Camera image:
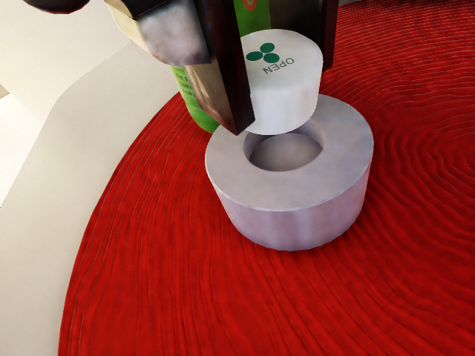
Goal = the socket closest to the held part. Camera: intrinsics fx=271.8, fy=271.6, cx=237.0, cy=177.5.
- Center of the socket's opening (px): [282, 140]
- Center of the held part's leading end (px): [270, 102]
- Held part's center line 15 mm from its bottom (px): [269, 64]
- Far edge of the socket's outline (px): [278, 115]
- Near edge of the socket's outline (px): [288, 170]
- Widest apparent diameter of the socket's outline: 83 px
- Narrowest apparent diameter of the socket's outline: 56 px
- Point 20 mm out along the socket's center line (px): [275, 96]
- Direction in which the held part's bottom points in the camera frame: [0.12, 0.52, 0.85]
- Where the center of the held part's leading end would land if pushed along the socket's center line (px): [277, 139]
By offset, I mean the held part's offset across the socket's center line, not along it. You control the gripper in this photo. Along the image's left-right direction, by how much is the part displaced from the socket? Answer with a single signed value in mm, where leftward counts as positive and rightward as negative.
+2.0 mm
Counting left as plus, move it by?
-2.0 mm
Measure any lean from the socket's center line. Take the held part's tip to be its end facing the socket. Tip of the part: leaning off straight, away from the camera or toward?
Away
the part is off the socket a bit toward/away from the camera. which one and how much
away, 1.0 mm
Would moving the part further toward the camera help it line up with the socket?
Yes
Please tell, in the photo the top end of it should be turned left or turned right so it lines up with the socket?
left
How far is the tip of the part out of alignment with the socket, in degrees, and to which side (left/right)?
7 degrees, left
